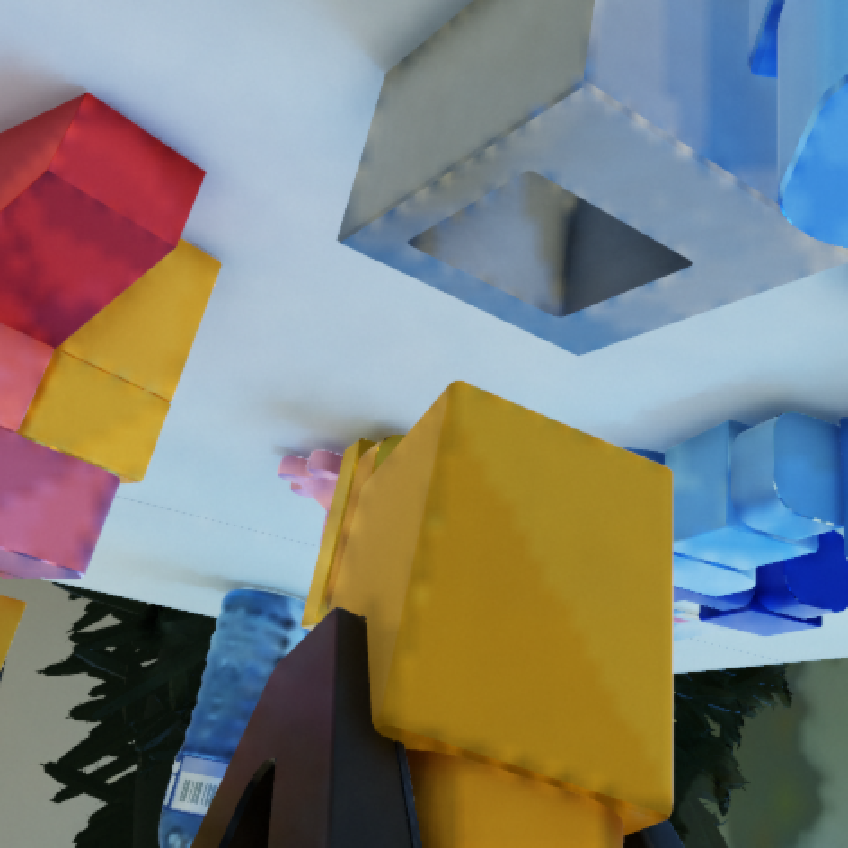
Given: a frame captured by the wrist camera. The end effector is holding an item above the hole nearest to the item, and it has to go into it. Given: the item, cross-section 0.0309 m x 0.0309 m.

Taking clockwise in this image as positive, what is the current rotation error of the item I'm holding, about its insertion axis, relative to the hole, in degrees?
-12°
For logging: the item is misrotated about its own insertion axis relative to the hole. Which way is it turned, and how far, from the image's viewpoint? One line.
counterclockwise 12 degrees
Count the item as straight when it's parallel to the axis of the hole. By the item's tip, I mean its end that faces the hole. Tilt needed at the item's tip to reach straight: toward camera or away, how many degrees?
Toward, 15°
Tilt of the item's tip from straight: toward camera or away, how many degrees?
Away, 15°
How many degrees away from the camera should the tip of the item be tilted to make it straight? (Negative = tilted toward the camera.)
-15°
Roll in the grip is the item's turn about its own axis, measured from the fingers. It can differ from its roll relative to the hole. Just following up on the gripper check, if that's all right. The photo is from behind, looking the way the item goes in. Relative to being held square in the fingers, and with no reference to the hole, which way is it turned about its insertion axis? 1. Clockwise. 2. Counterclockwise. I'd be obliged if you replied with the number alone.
2
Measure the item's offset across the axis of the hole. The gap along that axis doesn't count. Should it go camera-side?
No.
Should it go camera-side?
No.
